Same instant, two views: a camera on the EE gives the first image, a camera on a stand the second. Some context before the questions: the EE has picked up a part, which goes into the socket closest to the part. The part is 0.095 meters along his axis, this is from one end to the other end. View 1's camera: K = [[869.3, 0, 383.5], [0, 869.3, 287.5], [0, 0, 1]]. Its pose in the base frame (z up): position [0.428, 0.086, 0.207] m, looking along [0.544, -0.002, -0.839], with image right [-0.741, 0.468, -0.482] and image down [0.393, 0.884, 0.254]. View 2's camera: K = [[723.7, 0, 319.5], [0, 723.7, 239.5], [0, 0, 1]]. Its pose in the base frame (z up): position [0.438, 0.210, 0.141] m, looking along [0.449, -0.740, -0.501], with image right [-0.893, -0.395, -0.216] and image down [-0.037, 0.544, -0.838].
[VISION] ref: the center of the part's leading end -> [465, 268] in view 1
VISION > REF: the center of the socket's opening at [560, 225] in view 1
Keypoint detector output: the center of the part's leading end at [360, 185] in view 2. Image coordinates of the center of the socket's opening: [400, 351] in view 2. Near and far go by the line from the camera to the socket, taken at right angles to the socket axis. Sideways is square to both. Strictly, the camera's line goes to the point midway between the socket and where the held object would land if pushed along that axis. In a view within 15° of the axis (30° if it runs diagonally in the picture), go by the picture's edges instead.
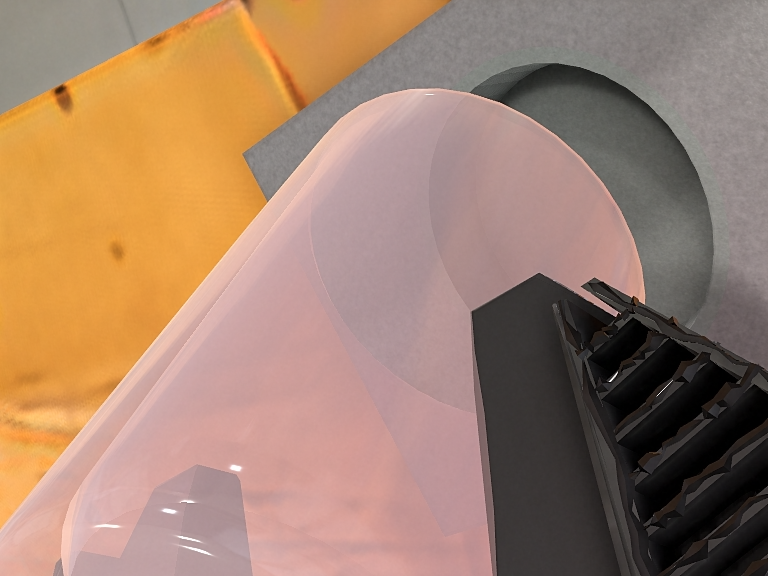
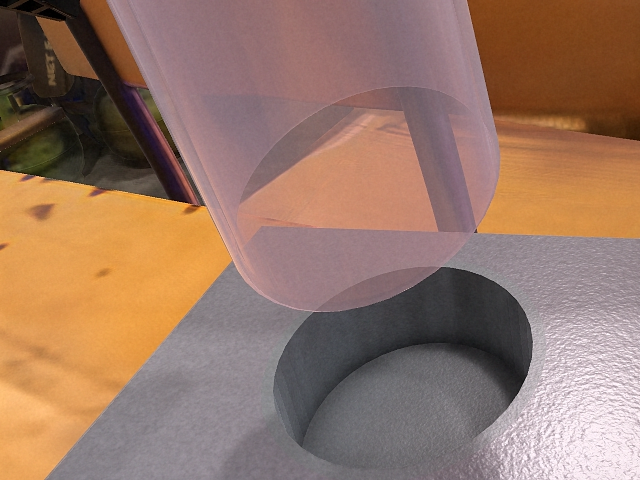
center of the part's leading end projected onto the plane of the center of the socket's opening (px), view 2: [394, 344]
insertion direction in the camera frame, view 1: [0.48, -0.25, 0.84]
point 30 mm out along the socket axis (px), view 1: [509, 257]
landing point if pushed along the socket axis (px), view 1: [547, 221]
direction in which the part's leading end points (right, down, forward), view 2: [0.27, 0.65, 0.71]
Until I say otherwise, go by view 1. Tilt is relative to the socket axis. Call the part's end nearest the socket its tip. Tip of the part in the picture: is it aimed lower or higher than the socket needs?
higher
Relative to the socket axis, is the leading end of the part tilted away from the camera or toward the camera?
away
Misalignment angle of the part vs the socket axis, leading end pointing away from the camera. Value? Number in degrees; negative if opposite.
2
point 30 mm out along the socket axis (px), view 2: [378, 244]
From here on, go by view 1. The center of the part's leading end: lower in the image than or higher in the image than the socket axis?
higher
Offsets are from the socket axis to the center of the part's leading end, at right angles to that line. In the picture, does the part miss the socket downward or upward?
It misses upward in the picture.
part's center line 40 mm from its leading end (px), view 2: [306, 19]
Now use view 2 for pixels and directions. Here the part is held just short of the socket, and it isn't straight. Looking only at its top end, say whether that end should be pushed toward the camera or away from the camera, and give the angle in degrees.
Away from the camera, 16°
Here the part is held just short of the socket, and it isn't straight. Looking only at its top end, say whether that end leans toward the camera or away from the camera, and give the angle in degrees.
Toward the camera, 16°
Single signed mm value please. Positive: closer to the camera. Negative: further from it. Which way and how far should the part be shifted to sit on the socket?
3
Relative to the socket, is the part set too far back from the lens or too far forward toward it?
Too far back from the lens, 3 mm.
